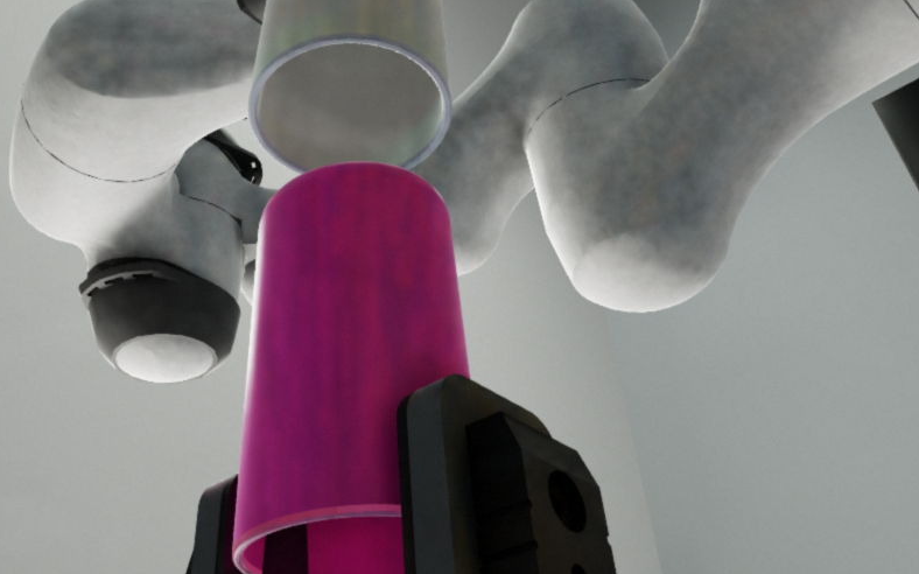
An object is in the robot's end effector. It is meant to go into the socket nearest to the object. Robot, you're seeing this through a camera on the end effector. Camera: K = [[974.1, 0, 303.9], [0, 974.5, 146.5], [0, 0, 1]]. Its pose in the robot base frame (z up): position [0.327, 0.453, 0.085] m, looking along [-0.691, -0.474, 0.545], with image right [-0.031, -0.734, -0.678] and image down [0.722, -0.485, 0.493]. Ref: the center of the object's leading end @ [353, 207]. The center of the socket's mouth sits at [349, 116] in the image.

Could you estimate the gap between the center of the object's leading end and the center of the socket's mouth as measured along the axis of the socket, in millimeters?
22.5

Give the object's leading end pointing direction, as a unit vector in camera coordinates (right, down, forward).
[-0.03, -0.77, 0.63]

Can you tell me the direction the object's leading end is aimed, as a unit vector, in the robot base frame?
[-1.00, 0.10, -0.02]

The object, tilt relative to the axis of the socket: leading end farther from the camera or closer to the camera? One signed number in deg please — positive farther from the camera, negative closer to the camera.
-5

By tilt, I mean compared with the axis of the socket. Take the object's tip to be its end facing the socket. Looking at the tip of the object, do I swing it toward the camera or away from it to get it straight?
Away

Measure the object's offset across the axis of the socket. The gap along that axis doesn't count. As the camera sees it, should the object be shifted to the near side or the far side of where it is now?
the far side

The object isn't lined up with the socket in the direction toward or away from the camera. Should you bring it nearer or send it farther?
Farther

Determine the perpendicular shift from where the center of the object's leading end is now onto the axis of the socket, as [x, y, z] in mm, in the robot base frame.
[0.0, -0.7, 1.4]

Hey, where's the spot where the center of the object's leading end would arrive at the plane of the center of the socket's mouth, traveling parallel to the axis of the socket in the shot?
[352, 109]

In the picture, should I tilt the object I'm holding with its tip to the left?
No

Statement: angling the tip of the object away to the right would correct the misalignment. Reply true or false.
true
